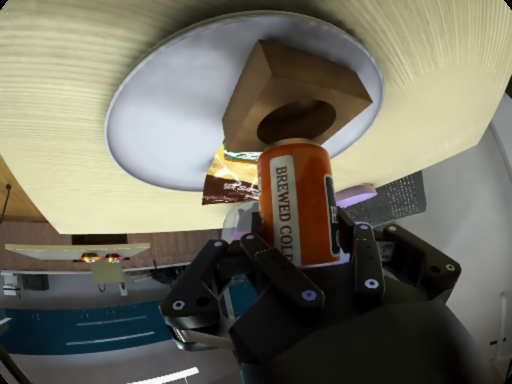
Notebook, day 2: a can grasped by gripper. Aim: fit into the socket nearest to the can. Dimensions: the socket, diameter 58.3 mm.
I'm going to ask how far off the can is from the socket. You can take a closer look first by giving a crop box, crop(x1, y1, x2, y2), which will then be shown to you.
crop(190, 70, 440, 320)
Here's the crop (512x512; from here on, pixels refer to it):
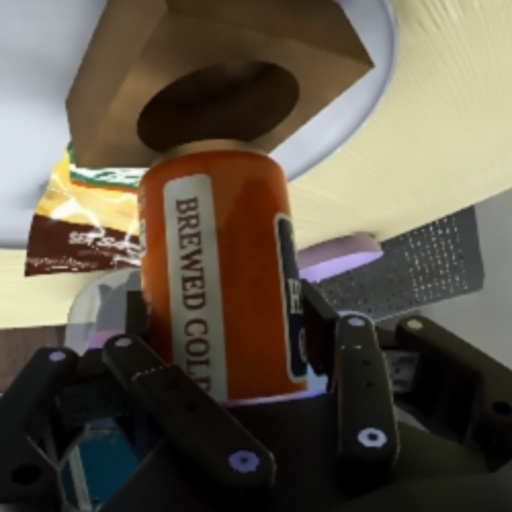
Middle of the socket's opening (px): (220, 114)
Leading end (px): (209, 165)
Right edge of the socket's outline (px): (299, 92)
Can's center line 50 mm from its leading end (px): (221, 293)
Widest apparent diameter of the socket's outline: 168 px
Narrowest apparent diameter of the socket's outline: 85 px
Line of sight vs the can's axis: 66°
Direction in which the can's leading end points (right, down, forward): [-0.05, -0.97, 0.23]
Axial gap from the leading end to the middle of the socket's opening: 5.8 mm
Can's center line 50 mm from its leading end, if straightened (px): (243, 289)
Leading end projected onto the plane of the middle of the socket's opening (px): (205, 152)
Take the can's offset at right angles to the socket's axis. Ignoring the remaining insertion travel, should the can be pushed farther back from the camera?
No.
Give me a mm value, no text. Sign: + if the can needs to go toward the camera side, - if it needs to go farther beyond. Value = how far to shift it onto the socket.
25.5
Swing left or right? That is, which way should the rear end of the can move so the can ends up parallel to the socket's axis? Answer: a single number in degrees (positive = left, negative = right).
-9
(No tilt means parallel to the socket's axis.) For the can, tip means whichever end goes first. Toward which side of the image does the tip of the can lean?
Right
